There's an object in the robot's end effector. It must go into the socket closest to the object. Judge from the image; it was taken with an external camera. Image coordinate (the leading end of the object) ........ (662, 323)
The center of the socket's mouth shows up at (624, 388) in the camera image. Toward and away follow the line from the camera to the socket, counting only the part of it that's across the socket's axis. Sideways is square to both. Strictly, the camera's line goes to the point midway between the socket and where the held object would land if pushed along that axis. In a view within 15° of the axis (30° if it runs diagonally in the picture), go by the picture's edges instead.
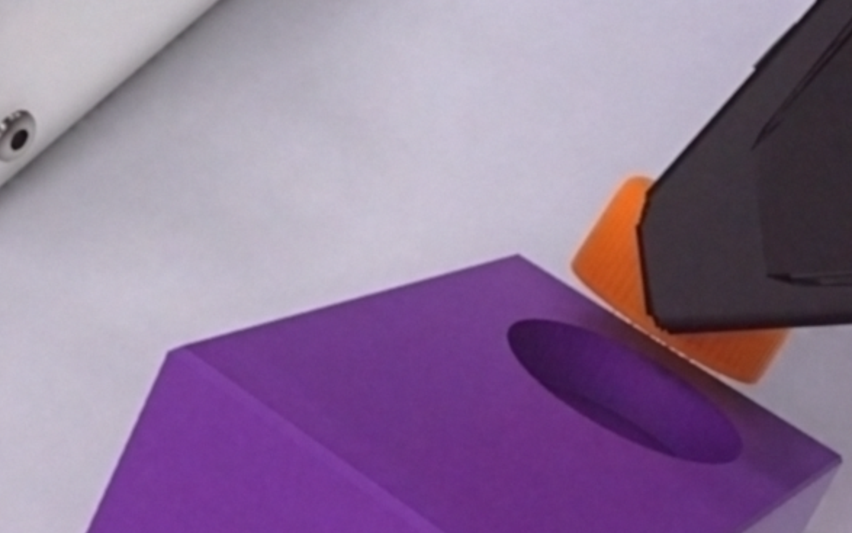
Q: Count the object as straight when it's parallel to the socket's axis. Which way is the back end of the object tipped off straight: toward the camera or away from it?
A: The back end is tipped away from the camera.
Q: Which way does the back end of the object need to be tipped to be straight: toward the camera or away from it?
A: The back end needs to be tipped toward the camera.
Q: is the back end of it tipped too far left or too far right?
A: right
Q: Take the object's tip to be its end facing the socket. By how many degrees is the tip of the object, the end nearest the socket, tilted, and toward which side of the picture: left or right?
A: 5° to the left
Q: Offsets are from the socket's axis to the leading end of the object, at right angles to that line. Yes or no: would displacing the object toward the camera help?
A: Yes
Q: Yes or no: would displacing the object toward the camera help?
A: Yes
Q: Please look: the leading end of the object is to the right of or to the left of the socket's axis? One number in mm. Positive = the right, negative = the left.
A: 0
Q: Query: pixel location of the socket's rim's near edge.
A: (603, 427)
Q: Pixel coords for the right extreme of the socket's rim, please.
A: (742, 452)
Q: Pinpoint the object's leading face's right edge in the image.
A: (758, 384)
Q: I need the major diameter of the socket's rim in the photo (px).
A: 263 px
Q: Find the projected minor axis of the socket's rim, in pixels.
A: 83 px
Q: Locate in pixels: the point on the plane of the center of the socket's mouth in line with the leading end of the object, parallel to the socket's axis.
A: (644, 358)
